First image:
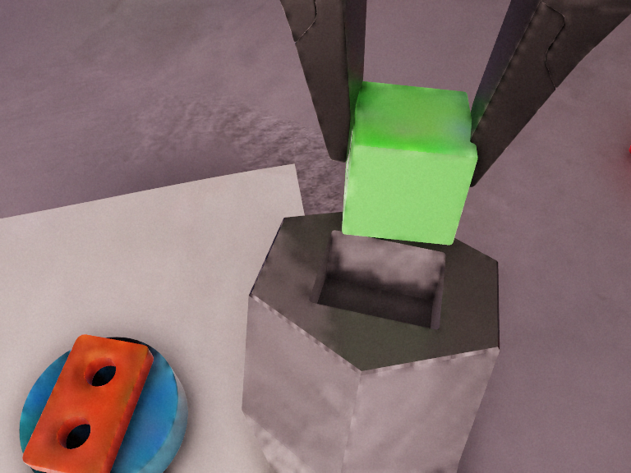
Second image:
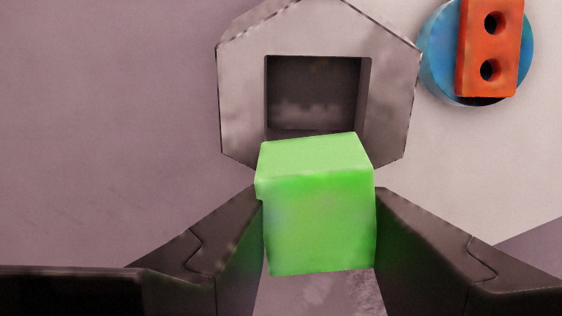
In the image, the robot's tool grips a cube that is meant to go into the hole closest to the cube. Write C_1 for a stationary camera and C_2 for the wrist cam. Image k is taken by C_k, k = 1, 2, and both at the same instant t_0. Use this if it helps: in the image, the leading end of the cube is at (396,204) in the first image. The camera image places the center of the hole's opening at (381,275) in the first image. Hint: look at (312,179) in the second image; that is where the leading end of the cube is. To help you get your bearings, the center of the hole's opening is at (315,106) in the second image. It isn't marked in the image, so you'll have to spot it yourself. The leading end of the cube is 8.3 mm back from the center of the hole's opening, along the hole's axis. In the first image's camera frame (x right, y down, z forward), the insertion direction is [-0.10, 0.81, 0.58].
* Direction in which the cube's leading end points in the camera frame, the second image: [0.02, -0.36, 0.93]
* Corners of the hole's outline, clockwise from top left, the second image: (263,54), (372,57), (360,152), (263,150)
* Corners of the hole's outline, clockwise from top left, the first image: (332,229), (446,252), (439,330), (308,301)
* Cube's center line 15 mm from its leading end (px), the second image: (315,202)

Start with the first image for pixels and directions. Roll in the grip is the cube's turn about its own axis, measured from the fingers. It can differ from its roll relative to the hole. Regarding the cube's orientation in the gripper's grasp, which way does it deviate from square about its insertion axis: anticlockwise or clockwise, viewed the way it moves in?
Anticlockwise

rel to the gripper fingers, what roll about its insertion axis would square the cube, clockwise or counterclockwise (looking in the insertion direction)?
clockwise
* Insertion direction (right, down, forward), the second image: [0.02, -0.48, 0.87]

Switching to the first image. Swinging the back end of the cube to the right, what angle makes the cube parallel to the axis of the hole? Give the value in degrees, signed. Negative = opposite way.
0.0
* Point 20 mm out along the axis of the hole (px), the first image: (395,206)

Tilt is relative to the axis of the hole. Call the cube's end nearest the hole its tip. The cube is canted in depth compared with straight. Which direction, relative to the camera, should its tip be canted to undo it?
Toward the camera

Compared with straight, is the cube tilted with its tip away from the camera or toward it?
It's tilted with its tip away from the camera.

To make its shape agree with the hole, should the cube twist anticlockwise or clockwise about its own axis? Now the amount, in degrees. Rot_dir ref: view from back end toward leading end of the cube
8.4° clockwise

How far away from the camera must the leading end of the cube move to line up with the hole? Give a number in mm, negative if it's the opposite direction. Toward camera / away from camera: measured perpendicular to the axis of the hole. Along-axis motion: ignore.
-19.6

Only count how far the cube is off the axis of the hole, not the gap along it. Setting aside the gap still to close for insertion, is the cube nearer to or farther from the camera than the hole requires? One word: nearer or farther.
farther
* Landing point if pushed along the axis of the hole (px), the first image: (390,230)
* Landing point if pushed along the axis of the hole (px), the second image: (311,165)
